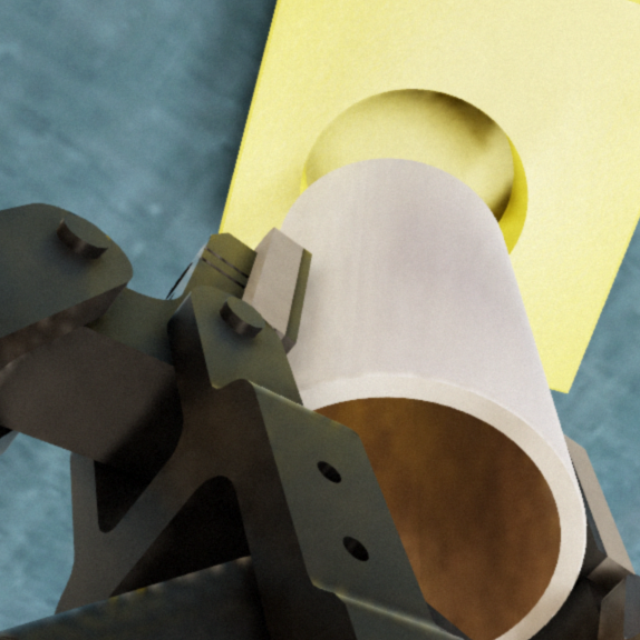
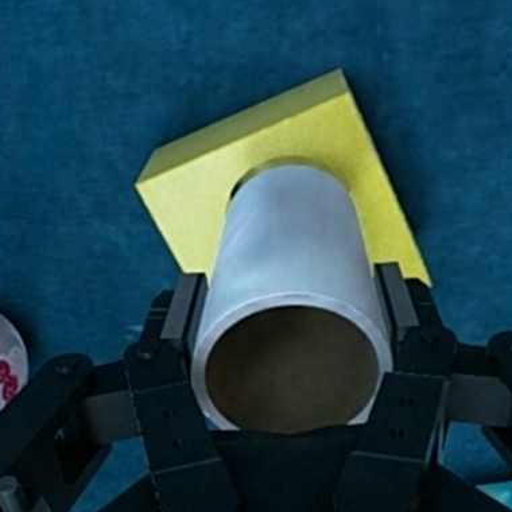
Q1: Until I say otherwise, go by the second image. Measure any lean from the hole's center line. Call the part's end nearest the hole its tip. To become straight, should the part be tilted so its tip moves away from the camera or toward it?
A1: It should be tilted so its tip moves toward the camera.

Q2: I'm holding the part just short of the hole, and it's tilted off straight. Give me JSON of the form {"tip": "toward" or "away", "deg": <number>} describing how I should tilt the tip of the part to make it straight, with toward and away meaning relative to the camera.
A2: {"tip": "toward", "deg": 2}

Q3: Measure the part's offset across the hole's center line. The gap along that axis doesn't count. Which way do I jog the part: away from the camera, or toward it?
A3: away

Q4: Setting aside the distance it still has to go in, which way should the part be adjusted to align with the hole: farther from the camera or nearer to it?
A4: Farther
